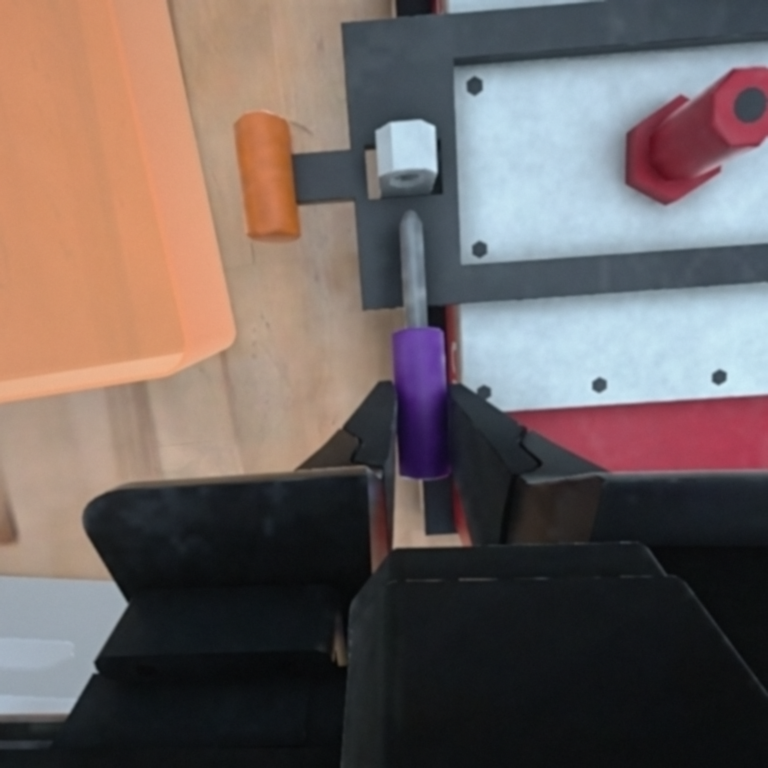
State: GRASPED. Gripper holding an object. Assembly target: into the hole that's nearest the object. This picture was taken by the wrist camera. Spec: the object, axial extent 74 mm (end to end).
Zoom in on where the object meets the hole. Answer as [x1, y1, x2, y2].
[310, 120, 530, 340]
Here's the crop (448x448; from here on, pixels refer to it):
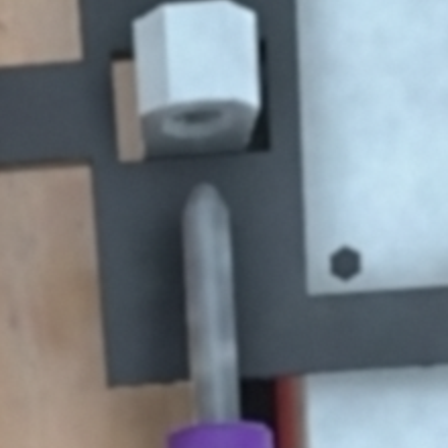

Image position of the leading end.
(203, 187)

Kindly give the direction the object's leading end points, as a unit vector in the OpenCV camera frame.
[-0.05, -1.00, 0.05]

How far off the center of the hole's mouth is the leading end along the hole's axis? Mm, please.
8.9 mm

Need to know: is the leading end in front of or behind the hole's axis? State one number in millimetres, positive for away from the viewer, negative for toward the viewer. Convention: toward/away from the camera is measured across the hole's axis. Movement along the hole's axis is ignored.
-1.6

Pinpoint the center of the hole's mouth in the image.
(197, 123)

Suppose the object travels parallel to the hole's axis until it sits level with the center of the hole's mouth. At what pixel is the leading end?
(200, 119)

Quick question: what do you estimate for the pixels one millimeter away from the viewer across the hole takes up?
2.5

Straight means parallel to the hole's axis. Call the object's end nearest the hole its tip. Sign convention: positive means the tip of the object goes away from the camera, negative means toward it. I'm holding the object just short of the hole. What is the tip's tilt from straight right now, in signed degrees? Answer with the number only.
11.8

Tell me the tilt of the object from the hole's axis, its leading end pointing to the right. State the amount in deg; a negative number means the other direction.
0.1

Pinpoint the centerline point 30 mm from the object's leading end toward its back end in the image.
(215, 400)

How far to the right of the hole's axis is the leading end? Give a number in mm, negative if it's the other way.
0.3
